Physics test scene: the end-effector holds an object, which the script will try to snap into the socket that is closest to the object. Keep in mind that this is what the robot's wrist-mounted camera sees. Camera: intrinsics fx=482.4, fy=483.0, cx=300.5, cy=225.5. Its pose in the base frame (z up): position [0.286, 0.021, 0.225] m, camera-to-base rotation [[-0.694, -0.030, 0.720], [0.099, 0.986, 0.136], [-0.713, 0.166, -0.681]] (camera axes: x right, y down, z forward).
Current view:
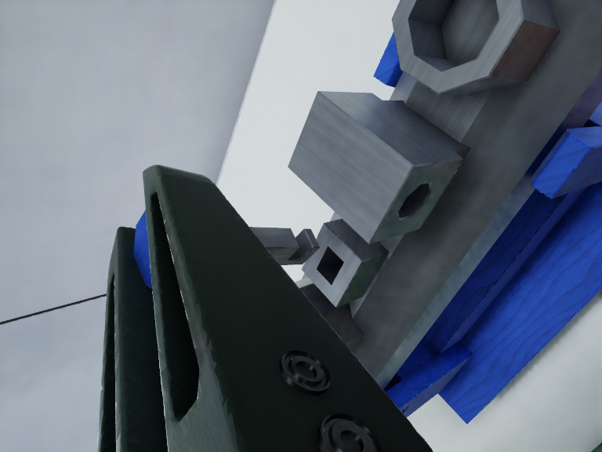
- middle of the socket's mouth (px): (329, 265)
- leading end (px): (307, 246)
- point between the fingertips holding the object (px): (152, 212)
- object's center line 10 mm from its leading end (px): (276, 246)
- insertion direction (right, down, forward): [0.71, -0.17, 0.68]
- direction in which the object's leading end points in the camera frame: [0.73, 0.03, 0.68]

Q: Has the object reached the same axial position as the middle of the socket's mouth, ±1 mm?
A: no
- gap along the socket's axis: 9.4 mm
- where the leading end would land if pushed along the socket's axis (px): (331, 239)
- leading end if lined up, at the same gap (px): (305, 273)

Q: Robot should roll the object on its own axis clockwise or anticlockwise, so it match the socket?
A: anticlockwise

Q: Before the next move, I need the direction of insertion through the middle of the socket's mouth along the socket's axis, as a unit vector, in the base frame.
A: [0.00, 0.00, -1.00]

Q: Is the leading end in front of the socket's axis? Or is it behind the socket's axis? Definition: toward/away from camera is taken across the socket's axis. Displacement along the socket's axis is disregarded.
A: in front

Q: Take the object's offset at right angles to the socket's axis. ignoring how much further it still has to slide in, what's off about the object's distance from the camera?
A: it's too close

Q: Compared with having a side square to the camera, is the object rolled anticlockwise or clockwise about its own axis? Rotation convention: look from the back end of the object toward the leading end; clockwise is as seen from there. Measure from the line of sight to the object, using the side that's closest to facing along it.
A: anticlockwise

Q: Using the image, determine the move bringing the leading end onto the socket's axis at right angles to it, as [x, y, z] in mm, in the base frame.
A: [1.6, 7.3, 0.0]

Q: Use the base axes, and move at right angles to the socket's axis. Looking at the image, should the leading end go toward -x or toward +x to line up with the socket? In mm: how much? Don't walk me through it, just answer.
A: +x, 1.6 mm

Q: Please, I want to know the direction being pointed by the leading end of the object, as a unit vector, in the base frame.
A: [-0.02, 0.19, -0.98]

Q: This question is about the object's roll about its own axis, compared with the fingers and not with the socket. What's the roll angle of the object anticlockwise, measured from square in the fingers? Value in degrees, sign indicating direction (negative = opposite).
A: -10

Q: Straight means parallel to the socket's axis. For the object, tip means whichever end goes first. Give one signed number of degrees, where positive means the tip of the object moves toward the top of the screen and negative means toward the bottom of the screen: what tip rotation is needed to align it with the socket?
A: 11

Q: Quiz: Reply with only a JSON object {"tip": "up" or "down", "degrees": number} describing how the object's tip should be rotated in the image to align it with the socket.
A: {"tip": "up", "degrees": 11}
